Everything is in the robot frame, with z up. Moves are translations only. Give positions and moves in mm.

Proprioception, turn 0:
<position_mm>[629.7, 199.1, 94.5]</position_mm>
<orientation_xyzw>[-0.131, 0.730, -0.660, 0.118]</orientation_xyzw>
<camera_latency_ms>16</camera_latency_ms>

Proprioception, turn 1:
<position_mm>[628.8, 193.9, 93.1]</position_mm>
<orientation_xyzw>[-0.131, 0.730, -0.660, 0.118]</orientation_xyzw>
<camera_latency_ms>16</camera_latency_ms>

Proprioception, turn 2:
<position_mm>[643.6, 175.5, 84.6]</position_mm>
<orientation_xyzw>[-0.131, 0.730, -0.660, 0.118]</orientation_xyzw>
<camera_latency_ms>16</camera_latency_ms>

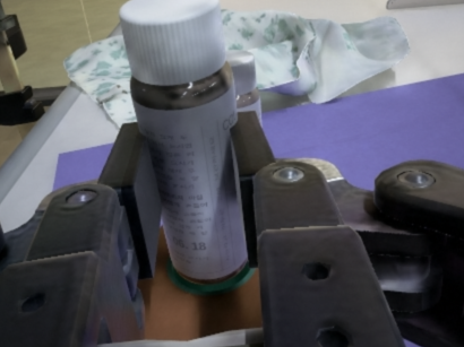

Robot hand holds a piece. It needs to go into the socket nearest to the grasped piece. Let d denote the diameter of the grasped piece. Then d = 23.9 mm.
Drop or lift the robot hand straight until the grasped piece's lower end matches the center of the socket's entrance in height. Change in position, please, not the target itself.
[0.0, 0.0, -7.7]

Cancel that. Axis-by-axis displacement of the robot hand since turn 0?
[13.9, -23.6, -9.9]
